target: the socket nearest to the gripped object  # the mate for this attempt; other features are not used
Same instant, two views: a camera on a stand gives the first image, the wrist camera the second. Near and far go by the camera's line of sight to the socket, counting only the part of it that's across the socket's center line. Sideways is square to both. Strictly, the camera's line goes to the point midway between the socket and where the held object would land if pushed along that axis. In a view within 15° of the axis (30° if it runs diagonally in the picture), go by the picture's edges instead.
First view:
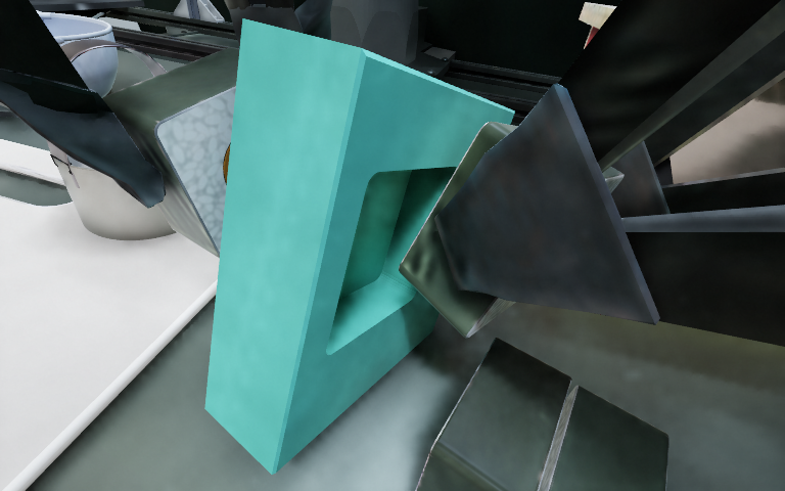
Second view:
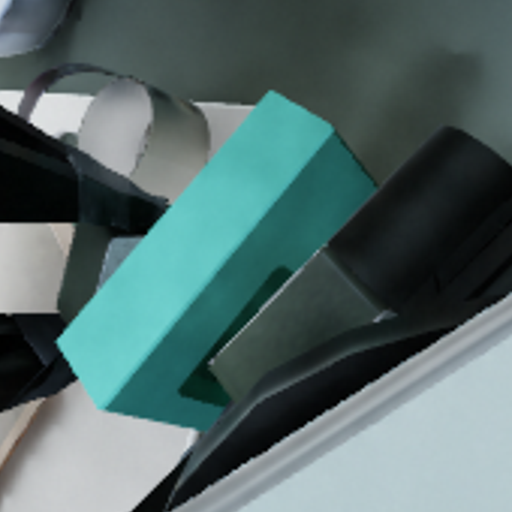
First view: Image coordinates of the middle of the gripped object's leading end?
[473, 197]

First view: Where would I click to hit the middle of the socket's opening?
[398, 252]

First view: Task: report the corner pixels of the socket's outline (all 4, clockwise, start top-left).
[370, 171], [459, 166], [414, 298], [323, 359]

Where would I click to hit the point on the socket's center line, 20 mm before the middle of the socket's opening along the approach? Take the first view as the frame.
[477, 293]

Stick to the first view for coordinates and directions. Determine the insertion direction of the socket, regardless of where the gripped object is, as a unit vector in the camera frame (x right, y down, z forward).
[-0.81, -0.41, 0.41]

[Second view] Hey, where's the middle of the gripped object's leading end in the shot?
[292, 309]

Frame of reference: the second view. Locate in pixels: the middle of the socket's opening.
[269, 346]

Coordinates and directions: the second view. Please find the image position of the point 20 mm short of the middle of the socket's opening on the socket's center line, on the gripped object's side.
[317, 396]

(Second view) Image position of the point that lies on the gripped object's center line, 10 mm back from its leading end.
[319, 339]

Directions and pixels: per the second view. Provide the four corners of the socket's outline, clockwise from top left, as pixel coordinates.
[279, 262], [344, 309], [259, 417], [173, 394]

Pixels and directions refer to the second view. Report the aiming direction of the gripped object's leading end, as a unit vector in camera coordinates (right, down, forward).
[-0.65, -0.62, 0.43]

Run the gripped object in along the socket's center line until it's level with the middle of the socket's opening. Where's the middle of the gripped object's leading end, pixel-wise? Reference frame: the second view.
[272, 290]

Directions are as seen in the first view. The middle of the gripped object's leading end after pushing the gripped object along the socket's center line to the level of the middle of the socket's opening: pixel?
[443, 185]

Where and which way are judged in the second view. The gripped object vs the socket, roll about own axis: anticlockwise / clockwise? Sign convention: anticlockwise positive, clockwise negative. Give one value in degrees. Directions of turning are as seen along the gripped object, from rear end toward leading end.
3

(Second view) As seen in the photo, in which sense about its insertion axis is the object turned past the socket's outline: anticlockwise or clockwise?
anticlockwise

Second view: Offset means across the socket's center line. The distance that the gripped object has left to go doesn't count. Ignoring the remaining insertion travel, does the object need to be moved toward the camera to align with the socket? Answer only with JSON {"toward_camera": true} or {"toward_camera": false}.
{"toward_camera": false}

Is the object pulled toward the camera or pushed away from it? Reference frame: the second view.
pulled

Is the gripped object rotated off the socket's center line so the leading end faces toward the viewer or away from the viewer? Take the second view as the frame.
Toward

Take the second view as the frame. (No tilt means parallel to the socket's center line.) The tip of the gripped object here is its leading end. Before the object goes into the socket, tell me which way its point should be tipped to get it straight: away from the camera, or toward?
Away

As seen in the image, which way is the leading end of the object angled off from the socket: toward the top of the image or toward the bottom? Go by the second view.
top

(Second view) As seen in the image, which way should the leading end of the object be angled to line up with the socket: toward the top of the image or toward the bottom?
bottom

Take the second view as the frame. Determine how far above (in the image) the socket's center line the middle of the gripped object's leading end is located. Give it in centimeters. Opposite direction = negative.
1.1

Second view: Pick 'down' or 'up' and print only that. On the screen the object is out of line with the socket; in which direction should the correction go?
down

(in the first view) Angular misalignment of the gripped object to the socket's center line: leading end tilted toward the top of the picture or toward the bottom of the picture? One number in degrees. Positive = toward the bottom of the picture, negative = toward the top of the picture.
-14

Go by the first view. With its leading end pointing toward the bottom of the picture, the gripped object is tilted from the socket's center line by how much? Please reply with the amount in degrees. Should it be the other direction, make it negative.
-14

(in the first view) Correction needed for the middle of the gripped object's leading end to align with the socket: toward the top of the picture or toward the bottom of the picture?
Down

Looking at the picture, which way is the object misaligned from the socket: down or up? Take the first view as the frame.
Up

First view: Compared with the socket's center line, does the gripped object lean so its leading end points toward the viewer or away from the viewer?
Away

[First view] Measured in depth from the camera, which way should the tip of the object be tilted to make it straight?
Toward the camera
